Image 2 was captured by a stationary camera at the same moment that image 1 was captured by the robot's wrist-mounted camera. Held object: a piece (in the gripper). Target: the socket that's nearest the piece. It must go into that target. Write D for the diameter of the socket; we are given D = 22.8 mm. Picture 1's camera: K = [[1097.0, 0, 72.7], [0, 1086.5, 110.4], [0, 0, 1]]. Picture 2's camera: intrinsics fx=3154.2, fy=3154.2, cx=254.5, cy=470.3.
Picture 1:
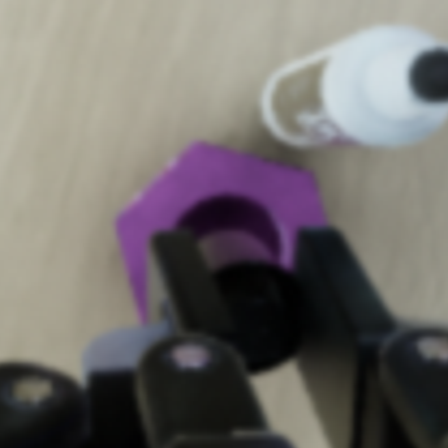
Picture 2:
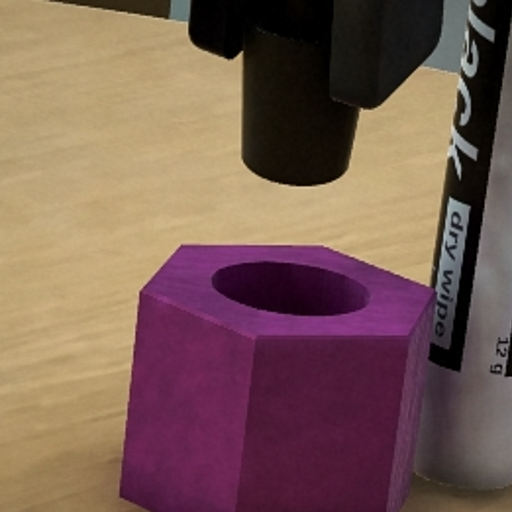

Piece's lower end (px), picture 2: (294,161)
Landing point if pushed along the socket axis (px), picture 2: (279,287)
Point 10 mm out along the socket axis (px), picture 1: (232,260)
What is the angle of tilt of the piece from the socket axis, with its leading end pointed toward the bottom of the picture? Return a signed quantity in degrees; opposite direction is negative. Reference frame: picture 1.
-11
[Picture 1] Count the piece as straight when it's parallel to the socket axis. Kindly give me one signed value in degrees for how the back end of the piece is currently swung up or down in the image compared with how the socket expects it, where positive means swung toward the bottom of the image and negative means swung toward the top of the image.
+11°
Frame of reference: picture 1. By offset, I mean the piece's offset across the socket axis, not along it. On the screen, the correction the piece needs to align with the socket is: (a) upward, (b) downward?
(a) upward
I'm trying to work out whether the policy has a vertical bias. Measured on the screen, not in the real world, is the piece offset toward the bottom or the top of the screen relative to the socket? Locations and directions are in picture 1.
Bottom
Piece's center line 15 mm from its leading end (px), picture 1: (241,302)
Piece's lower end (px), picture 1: (228,272)
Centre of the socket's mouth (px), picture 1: (228,254)
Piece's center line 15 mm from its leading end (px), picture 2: (305,64)
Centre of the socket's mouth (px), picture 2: (291,288)
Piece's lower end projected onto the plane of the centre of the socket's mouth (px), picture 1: (221,259)
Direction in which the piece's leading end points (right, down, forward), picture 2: [-0.09, 0.83, 0.56]
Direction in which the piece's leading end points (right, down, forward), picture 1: [-0.01, -0.17, 0.99]
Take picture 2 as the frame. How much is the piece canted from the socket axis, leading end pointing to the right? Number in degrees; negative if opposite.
1
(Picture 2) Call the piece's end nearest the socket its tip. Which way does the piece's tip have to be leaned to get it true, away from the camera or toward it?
Toward
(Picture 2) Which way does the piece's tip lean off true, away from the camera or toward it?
Away
